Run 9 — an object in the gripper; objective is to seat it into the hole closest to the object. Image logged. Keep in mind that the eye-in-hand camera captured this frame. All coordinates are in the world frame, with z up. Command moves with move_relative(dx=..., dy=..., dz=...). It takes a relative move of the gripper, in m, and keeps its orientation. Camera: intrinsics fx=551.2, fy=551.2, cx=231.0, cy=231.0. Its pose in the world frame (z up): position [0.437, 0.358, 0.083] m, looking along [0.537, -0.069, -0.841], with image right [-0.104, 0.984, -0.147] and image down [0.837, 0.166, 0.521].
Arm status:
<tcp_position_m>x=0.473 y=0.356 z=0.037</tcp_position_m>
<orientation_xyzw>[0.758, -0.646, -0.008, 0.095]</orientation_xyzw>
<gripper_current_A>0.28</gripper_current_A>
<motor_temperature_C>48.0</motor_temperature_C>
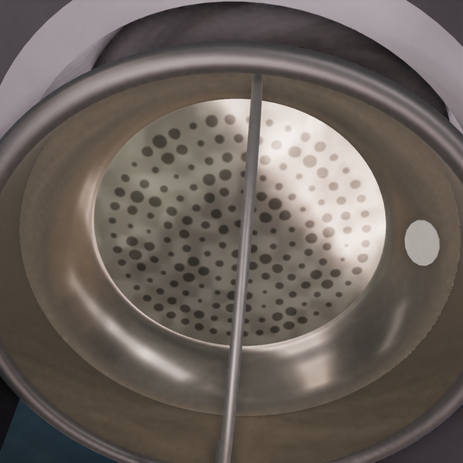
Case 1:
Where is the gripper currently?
x=0.473 y=0.356 z=0.037
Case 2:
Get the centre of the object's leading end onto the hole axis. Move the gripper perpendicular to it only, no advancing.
move_relative(dx=0.003, dy=0.000, dz=0.000)
